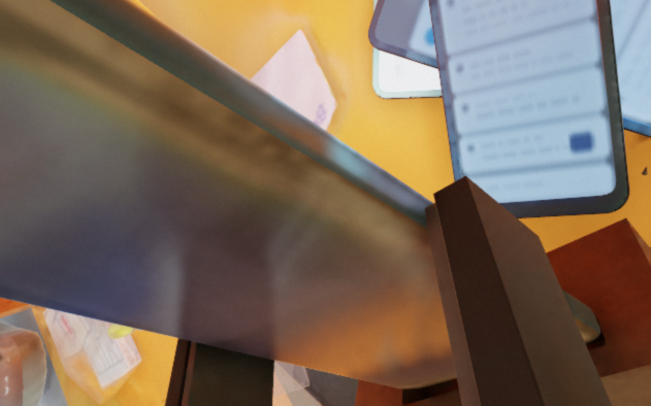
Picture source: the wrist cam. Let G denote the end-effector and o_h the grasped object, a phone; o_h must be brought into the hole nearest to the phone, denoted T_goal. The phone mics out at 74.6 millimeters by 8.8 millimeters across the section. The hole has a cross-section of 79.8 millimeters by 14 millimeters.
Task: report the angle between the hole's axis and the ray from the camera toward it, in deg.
44°
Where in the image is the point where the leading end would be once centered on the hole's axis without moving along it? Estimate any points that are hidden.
x=480, y=354
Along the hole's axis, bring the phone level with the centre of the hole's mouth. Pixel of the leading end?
x=502, y=363
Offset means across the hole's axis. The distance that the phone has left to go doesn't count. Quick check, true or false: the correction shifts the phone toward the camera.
False
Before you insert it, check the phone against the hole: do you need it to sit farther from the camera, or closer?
Farther
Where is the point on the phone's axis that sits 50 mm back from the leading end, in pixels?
x=408, y=324
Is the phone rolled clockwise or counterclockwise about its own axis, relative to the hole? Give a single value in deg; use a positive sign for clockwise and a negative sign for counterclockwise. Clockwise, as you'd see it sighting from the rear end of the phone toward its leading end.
1
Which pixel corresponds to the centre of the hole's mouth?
x=488, y=362
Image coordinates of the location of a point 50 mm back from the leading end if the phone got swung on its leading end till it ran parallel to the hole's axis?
x=401, y=272
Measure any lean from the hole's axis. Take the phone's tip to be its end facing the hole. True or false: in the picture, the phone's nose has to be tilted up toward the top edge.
False
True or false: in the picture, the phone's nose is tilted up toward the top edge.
True
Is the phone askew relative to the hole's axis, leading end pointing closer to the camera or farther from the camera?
farther
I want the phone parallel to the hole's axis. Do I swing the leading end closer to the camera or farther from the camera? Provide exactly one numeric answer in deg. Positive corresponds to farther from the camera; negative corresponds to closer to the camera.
-18
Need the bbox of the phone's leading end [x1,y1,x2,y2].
[414, 314, 597, 389]
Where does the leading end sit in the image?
x=493, y=356
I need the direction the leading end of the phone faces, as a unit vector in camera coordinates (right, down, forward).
[0.71, 0.38, 0.59]
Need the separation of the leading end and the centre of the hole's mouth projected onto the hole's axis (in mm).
5.2 mm
